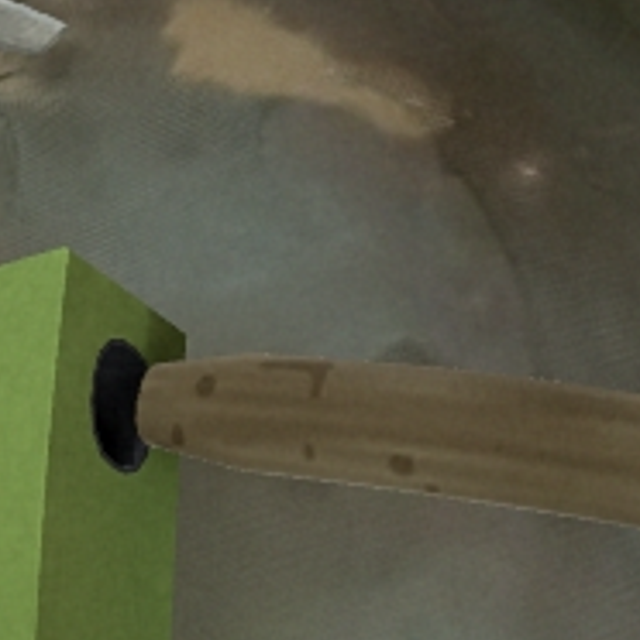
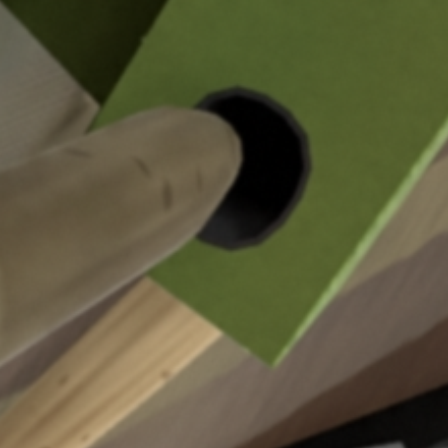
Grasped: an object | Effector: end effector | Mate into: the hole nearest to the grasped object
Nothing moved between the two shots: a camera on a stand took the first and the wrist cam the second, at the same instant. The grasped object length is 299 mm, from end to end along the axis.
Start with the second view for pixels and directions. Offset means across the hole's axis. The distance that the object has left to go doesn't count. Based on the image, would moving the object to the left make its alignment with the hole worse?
Yes
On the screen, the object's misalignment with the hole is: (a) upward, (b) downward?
(a) upward
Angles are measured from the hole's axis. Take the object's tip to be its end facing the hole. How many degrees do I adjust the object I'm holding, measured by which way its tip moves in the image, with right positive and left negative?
4.4°
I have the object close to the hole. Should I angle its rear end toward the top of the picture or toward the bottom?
Bottom
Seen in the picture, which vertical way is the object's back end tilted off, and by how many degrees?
Up, 8.0°
